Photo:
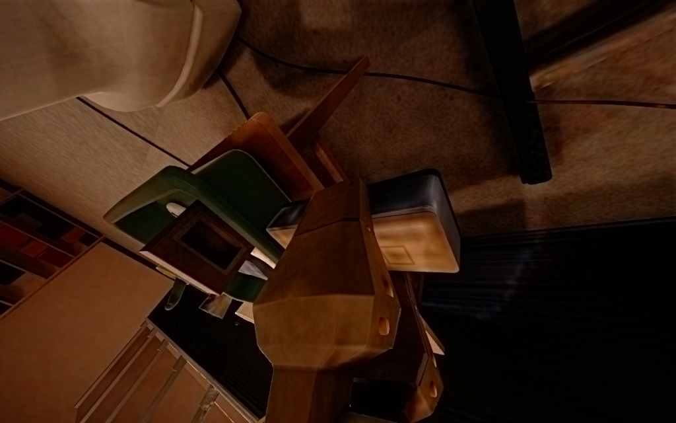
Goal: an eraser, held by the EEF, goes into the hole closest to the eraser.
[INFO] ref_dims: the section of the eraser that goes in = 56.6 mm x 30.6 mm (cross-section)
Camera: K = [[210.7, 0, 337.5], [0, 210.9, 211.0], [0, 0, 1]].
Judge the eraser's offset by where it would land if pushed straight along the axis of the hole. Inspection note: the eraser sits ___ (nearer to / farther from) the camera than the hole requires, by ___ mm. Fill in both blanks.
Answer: Farther from, 24.7 mm
